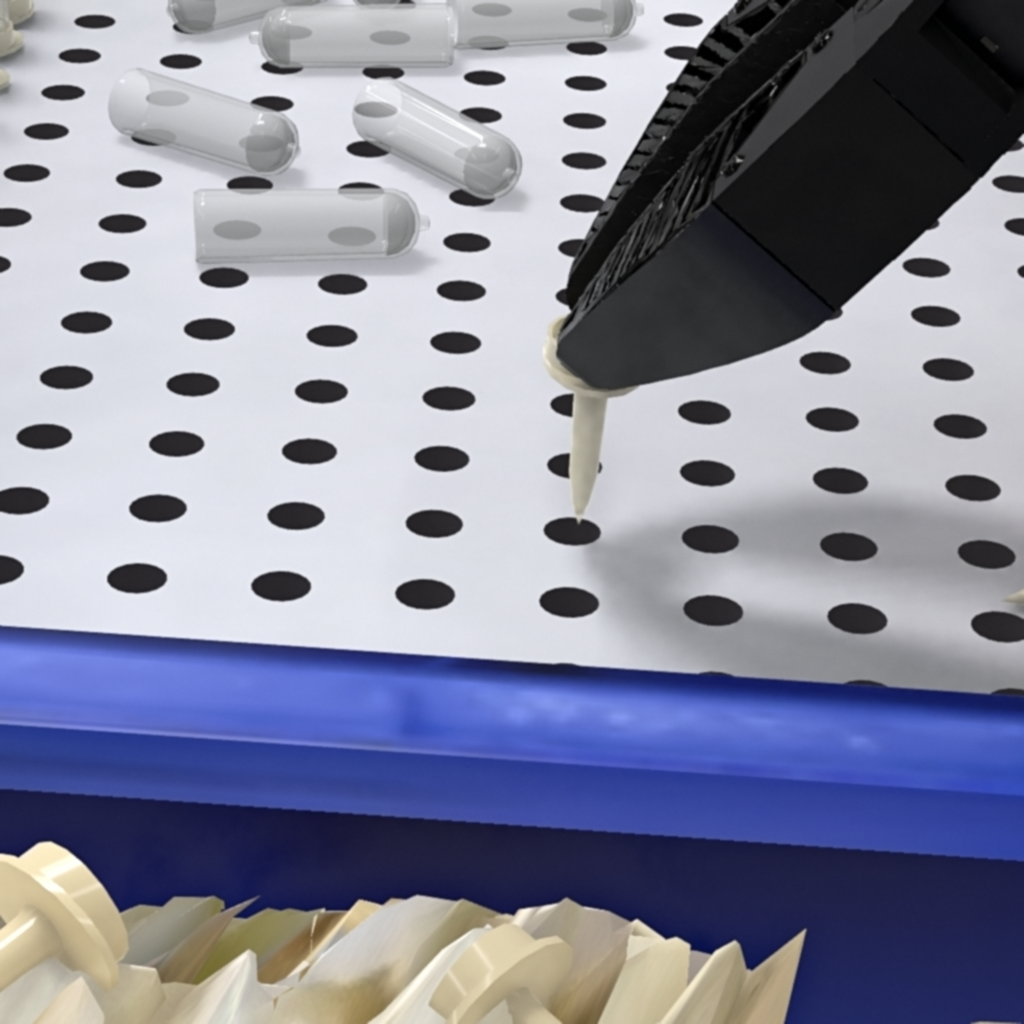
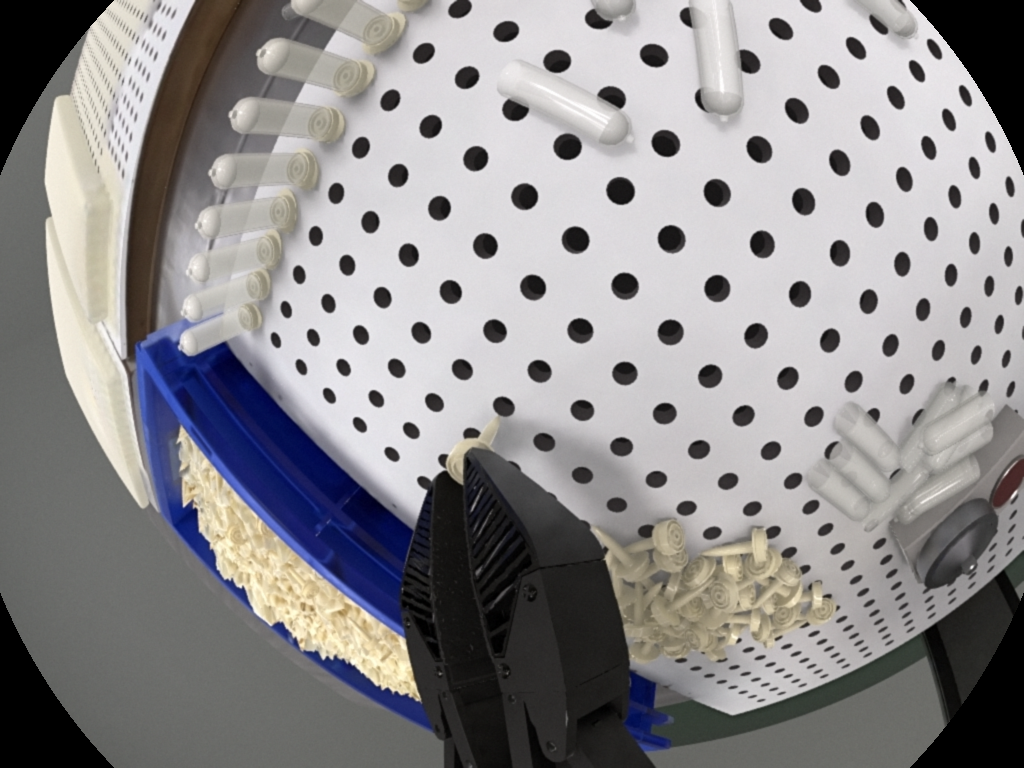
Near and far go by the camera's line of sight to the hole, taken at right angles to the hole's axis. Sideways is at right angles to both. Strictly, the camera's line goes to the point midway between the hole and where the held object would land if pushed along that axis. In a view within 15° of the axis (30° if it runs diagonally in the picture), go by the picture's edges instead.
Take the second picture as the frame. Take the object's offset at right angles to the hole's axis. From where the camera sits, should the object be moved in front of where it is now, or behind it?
in front
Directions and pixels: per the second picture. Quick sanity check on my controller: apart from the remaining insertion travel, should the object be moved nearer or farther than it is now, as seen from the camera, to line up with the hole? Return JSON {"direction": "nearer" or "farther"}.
{"direction": "nearer"}
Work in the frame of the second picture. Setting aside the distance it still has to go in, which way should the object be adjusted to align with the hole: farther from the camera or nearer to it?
Nearer
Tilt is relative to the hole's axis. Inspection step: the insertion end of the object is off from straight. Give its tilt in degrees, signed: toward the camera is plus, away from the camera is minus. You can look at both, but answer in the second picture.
3°
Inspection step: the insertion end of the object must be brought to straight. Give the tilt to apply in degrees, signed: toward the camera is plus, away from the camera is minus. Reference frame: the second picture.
-3°
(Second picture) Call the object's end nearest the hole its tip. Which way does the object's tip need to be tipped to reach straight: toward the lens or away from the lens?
Away from the lens, by 3°.
